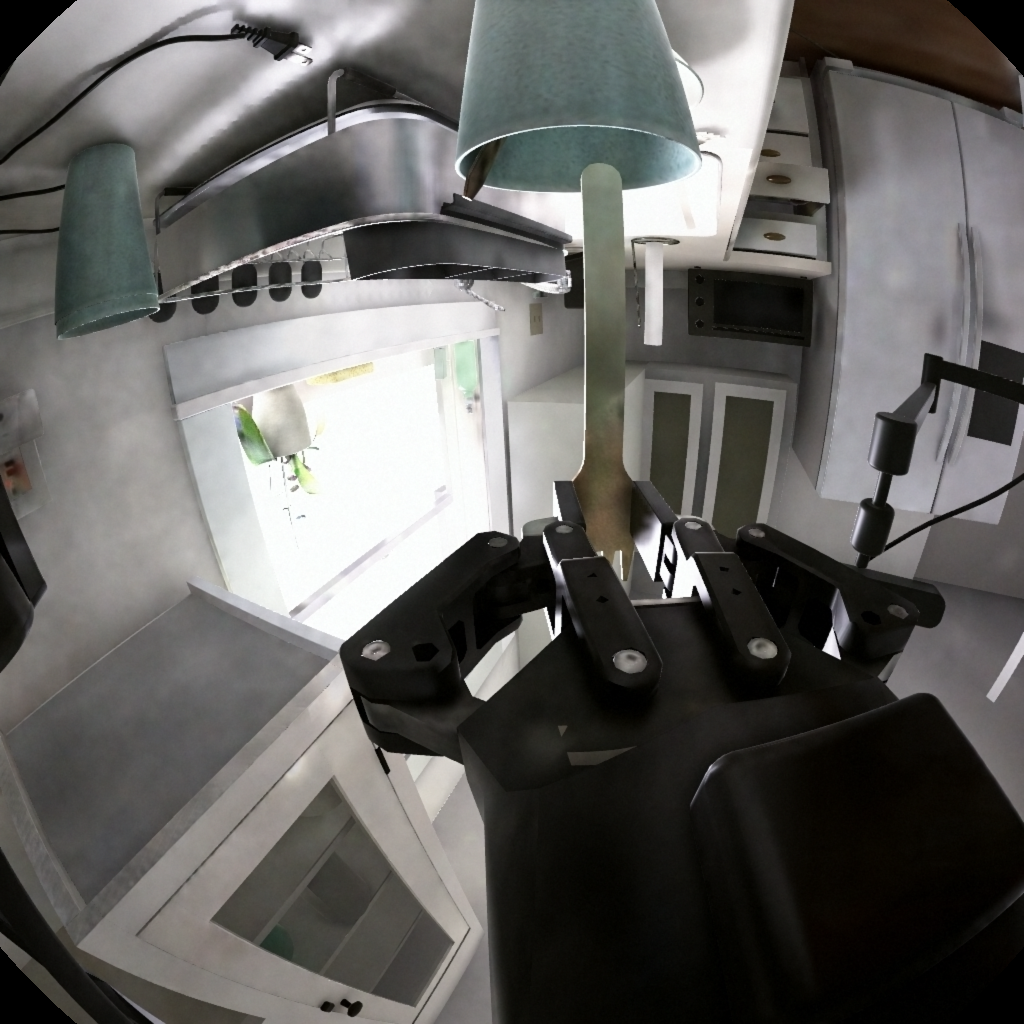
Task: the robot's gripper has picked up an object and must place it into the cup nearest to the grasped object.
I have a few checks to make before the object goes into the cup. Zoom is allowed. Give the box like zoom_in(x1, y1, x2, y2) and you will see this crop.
zoom_in(380, 0, 880, 500)
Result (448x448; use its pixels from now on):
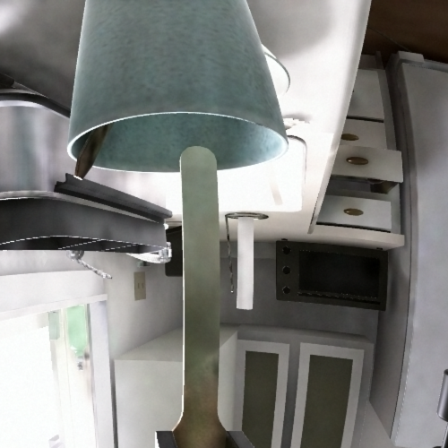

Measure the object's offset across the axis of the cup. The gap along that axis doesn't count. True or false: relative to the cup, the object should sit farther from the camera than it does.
True

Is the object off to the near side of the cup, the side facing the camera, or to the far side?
near

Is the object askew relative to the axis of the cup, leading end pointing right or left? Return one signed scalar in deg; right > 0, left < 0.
1

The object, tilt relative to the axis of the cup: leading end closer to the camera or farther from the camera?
Farther

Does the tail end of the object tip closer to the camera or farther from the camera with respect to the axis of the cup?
Closer

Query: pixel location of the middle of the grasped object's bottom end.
(197, 147)

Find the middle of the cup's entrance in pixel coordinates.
(178, 149)

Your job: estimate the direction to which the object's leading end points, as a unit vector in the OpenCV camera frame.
[-0.03, -0.93, -0.37]

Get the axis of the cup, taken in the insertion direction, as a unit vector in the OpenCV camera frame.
[-0.05, -0.90, -0.43]

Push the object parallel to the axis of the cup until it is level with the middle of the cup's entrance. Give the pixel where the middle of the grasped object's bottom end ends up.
(197, 142)
